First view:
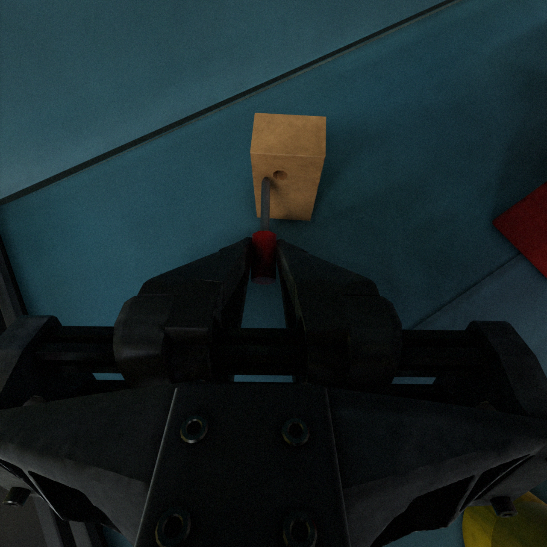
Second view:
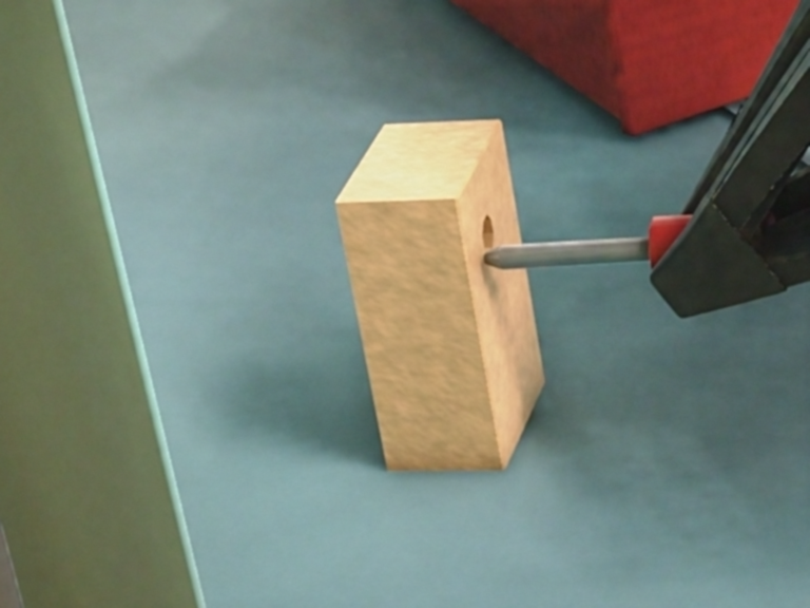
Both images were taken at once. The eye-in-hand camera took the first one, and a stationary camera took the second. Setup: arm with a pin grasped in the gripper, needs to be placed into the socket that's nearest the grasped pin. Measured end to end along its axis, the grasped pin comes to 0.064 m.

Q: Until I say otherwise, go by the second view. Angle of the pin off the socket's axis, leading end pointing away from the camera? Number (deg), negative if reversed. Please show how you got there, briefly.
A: Leading end at (484, 258)
30 mm back along its center line: (618, 251)
If it were straight, that would be at (616, 255)
The difference has a component of 1.8 px further from the camera
At about 1.12 px/mm, that's 1.8 / 1.12 = 1.6 mm
Its rear end leans asin(1.6 / 30) = 3° that way, so its leading end points nearer to the camera
Answer: -3
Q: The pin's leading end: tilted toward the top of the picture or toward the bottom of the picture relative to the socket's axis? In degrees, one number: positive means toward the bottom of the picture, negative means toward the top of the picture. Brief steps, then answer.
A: Leading end at (484, 258)
30 mm back along its center line: (618, 251)
If it were straight, that would be at (616, 255)
The difference has a component of 3.5 px toward the top of the picture
At about 4.6 px/mm, that's 3.5 / 4.6 = 0.8 mm
Its rear end leans asin(0.8 / 30) = 2° that way, so its leading end points toward the bottom of the picture
Answer: +2
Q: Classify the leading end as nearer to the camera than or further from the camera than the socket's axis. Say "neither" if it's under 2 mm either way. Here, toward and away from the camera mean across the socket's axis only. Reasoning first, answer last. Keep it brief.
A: The second view: leading end at (484, 258), socket at (487, 234)
The first view: leading end at (266, 177), socket at (280, 175)
Let g be the gap along the axis, d the offset away from the second view's camera, and s the offset downward in the second view
s ≈ 5.3 mm
In the second view it looks -1.0 mm out along the axis: 0.96 g + 0.28 d = -1.0
In the first view it looks -8.2 mm across the axis (right is positive): 0.91 d - 0.42 s = -8.2
Solving: g = 0.9 mm, d = -6.6 mm
Answer: nearer
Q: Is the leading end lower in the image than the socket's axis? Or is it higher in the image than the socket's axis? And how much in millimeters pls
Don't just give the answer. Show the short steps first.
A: Leading end at (484, 258), socket at (487, 234)
Gap along the axis ≈ 1.0 mm
Pushed straight in, it lands at (480, 258)
Its miss has a component of 24.0 px toward the bottom of the picture
Scale that way ≈ 4.52 px/mm
Offset = 24.0 / 4.52 = 5.3 mm
Answer: 5.3 mm lower
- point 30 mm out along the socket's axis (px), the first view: (276, 220)
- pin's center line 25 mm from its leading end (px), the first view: (265, 215)
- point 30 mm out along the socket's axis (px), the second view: (619, 230)
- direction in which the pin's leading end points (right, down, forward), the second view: [-0.96, 0.05, 0.26]
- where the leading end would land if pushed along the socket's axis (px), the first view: (266, 176)
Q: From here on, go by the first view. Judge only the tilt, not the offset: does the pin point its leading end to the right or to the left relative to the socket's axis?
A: left
